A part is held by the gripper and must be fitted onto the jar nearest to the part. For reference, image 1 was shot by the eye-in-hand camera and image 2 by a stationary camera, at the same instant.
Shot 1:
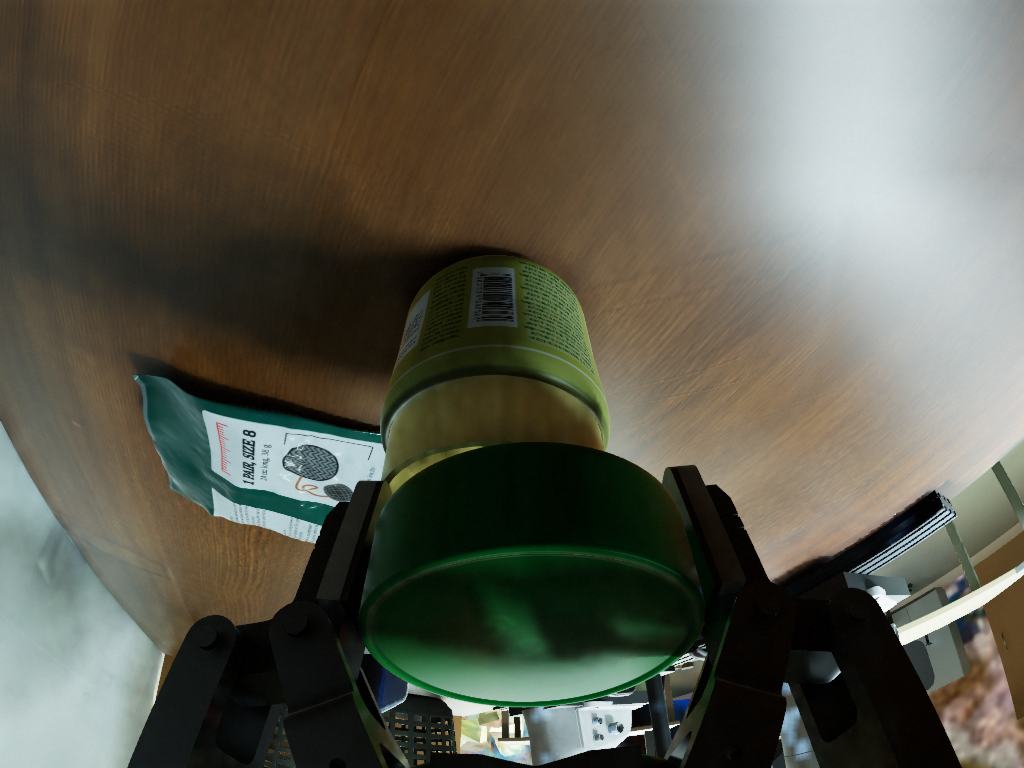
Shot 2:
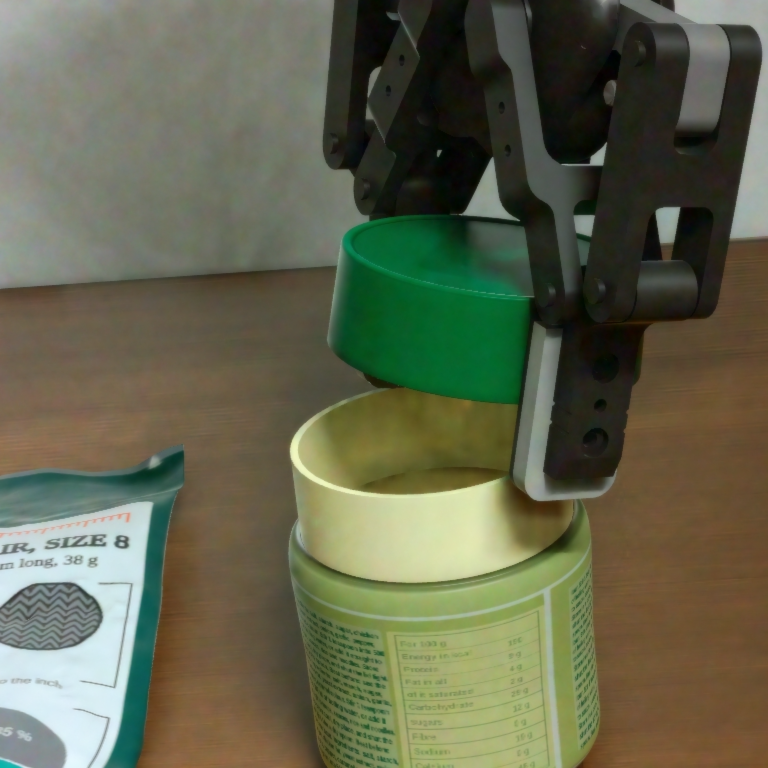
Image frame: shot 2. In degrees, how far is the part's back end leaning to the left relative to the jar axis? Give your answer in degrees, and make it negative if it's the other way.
-12

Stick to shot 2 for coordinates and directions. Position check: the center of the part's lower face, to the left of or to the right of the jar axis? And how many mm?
Right, 14.0 mm

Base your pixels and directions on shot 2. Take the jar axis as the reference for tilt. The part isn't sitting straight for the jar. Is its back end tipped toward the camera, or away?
Away

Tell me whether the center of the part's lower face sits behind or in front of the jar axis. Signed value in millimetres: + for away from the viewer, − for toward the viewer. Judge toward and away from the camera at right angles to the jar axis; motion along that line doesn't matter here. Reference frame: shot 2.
-2.9
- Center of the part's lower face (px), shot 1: (529, 561)
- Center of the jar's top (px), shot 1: (494, 513)
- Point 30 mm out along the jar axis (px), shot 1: (495, 622)
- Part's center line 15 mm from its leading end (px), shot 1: (532, 618)
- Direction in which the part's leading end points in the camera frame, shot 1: [0.00, -0.52, 0.85]
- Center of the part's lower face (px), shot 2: (483, 354)
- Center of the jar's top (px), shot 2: (428, 436)
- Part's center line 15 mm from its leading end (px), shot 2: (491, 288)
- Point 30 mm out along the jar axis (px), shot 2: (414, 311)
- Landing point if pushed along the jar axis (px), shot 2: (491, 435)
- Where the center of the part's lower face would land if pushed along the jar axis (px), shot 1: (526, 488)

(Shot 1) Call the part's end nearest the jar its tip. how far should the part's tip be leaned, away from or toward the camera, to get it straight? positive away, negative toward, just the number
-13°

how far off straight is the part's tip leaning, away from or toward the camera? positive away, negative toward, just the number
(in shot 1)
+13°
